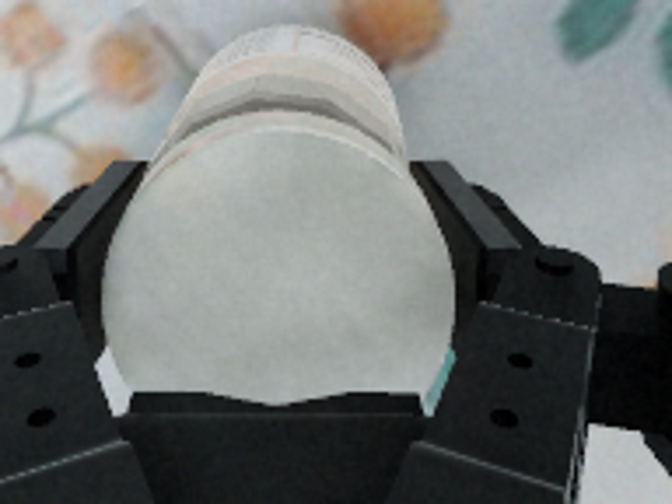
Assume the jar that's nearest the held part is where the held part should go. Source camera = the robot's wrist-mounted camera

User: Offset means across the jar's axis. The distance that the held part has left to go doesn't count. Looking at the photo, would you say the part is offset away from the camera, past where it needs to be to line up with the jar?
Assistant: Yes
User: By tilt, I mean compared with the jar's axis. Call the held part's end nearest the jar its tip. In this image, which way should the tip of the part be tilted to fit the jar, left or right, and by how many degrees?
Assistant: Right, 2 degrees
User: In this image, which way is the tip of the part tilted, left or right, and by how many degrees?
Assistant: Left, 2 degrees
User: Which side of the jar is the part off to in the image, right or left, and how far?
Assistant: Right, 2 mm
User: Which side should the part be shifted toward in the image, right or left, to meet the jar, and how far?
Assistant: Left, 2 mm
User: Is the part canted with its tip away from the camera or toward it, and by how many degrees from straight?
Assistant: Tip away from the camera, 8°
